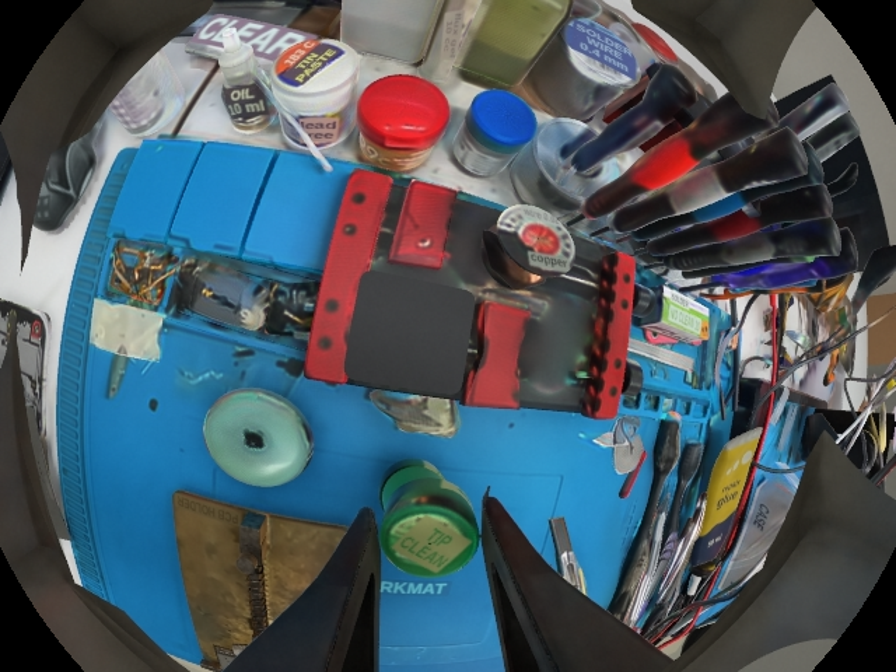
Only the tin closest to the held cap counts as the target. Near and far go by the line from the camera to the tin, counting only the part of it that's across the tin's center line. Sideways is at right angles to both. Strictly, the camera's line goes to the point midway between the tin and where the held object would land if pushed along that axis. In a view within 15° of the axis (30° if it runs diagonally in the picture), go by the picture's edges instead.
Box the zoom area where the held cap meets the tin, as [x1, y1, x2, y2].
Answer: [350, 440, 520, 610]
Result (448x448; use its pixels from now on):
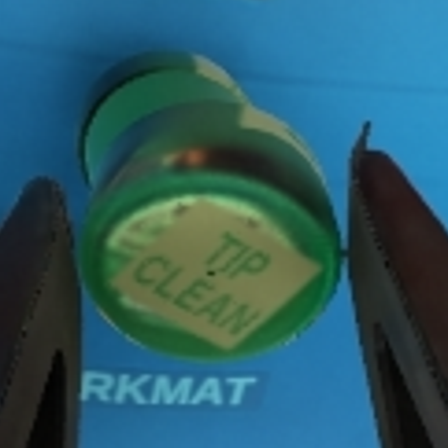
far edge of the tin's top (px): [222, 257]
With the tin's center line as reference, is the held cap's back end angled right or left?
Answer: left
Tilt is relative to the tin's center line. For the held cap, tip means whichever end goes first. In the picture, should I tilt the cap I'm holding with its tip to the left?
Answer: Yes
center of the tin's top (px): [188, 188]
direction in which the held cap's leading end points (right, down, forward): [-0.06, 0.04, 1.00]
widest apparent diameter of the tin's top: 190 px
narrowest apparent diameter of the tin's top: 160 px
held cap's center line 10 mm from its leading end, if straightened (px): [227, 241]
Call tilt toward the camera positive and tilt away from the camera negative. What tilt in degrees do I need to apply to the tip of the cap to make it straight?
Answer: +4°
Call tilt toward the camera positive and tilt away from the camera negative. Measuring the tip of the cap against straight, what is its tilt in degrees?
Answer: -4°
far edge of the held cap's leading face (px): [249, 291]
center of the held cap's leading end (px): [209, 204]
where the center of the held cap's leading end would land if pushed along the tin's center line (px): [193, 171]
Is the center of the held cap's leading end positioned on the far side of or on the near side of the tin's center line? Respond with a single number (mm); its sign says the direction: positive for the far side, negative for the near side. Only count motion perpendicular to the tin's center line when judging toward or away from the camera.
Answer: -2
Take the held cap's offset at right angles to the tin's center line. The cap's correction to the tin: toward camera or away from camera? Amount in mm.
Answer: Away from camera, 2 mm.
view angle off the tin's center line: 29 degrees
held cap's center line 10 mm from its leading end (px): [210, 242]
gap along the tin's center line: 10 mm
